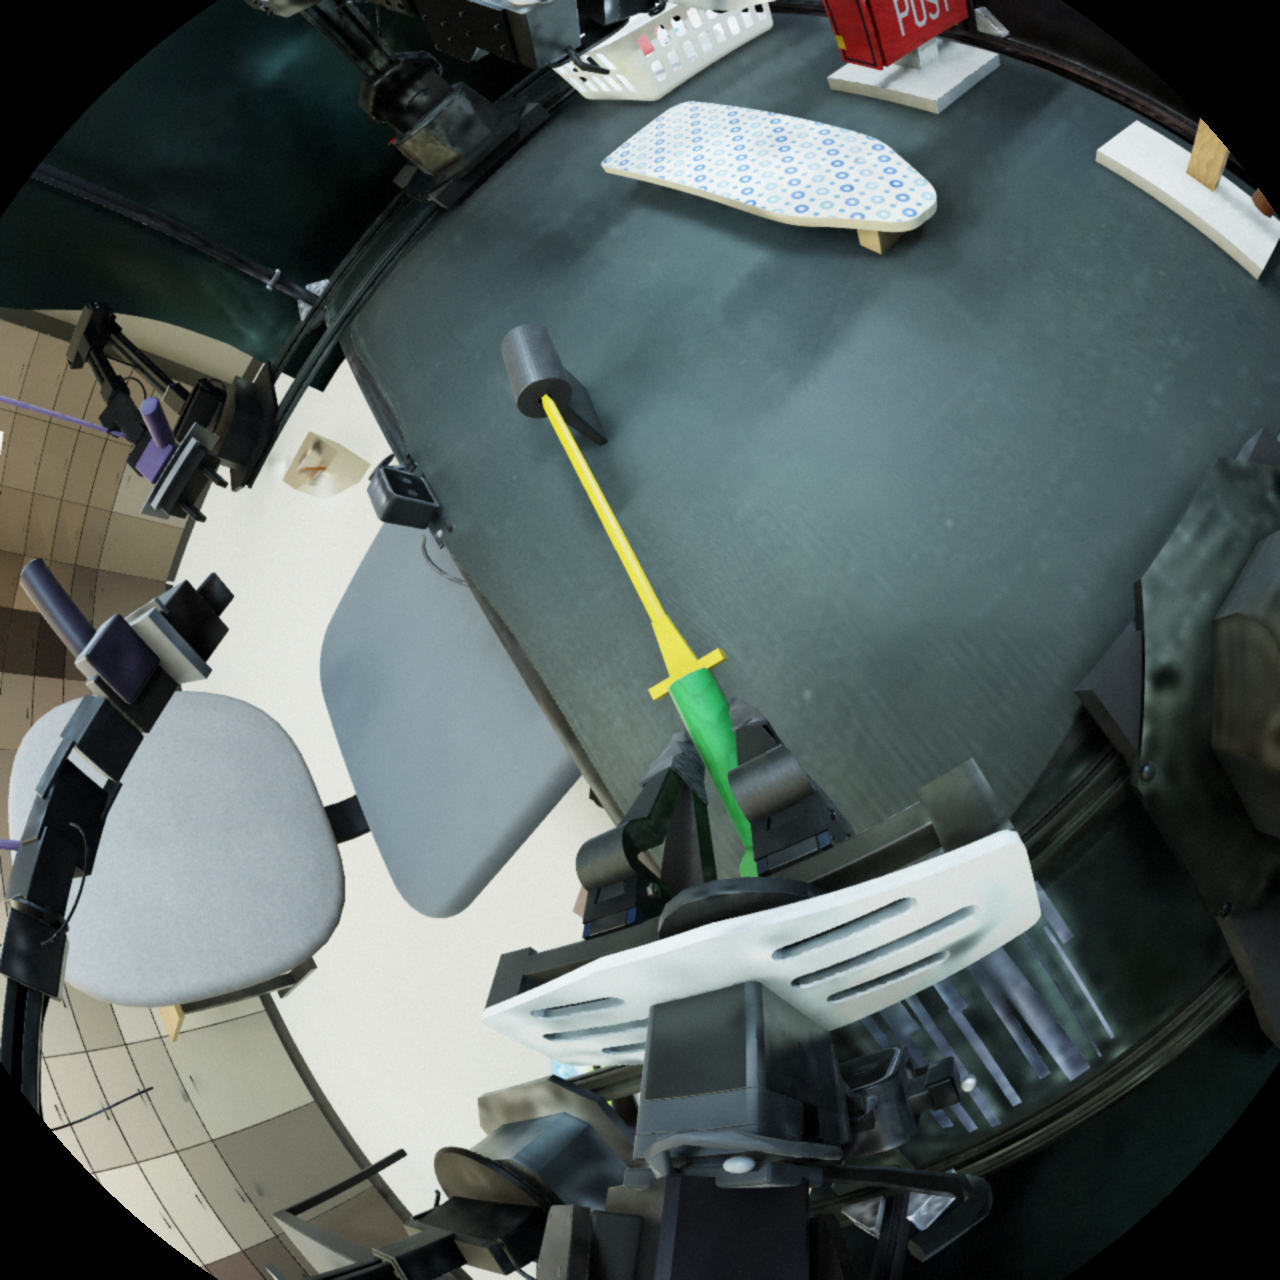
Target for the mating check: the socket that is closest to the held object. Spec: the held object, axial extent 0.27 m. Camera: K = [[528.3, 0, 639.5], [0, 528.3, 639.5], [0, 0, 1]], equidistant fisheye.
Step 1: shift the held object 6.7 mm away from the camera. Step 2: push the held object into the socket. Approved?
Not yet. Tilt the held object's tail end 6 deg left, pivoting on its leading end. Then make that move, and slide it straight in.

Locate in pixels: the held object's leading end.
(543, 396)

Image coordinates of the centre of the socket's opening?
(544, 398)

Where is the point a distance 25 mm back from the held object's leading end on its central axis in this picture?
(559, 425)

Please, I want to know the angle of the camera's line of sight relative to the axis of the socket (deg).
46

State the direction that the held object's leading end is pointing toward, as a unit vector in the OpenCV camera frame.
[-0.42, -0.86, 0.29]

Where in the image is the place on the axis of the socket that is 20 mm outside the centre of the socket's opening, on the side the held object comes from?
(553, 423)

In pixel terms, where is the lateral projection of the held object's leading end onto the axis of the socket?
(546, 403)

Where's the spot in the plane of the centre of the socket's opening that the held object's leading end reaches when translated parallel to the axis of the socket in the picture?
(542, 391)
